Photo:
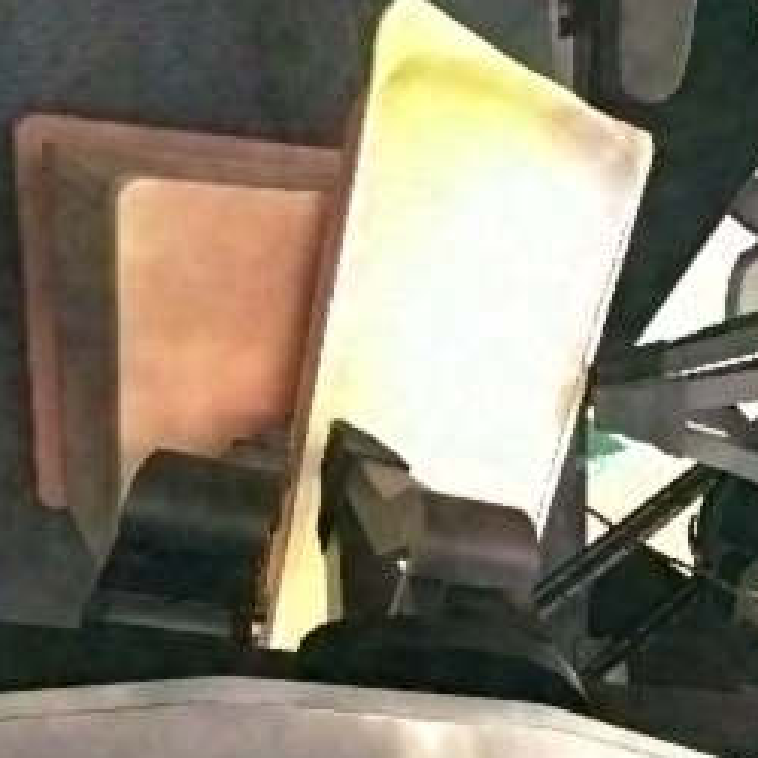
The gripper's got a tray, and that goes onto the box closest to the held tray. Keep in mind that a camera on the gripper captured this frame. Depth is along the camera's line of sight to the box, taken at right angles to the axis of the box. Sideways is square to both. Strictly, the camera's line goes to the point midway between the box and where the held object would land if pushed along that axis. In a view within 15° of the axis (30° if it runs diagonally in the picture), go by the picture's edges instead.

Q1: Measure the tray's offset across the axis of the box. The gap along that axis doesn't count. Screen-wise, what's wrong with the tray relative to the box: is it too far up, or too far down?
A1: It's too far up on the screen.
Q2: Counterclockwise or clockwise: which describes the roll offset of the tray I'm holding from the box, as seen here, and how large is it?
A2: Clockwise, 7.2°.
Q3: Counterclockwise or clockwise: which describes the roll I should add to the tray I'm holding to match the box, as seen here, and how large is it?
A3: Counterclockwise, 7.2°.
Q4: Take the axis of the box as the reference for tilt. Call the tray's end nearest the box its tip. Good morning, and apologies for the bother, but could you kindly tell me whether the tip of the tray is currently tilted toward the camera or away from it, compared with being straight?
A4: Toward
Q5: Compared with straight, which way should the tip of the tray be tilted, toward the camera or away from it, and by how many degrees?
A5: Away from the camera, 8.1°
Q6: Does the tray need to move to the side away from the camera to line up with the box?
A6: No
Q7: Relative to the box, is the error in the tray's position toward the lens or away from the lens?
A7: Away from the lens
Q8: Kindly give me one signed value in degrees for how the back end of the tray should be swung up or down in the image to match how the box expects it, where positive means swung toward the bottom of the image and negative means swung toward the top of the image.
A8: +9.7°
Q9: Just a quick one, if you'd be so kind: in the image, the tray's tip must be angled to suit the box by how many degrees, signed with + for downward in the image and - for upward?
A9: -9.7°
